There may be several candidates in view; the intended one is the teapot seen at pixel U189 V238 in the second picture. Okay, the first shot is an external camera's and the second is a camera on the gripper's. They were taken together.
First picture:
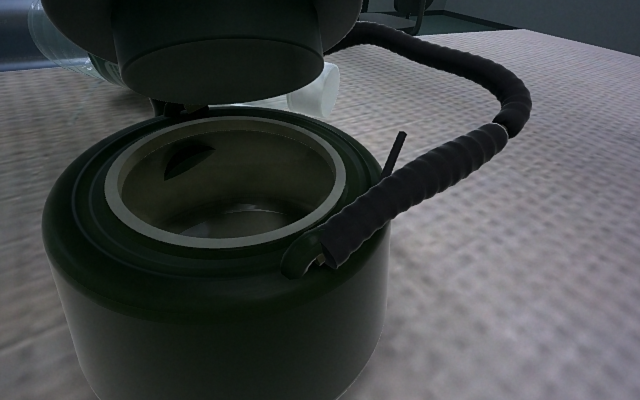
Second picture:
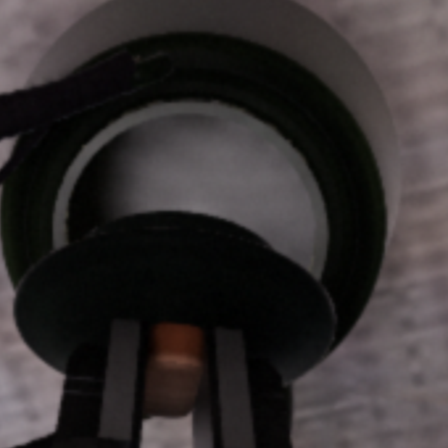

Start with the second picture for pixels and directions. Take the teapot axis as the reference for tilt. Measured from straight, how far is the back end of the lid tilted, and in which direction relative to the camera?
36°, away from the camera
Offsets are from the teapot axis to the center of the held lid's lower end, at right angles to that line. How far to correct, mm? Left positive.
-1.0 mm
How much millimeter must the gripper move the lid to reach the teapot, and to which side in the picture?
1.0 mm to the right
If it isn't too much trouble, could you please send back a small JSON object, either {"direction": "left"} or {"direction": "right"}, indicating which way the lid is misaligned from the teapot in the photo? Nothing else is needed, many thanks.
{"direction": "left"}
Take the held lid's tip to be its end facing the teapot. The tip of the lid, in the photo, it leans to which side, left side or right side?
left
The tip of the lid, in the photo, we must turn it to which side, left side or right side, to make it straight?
right
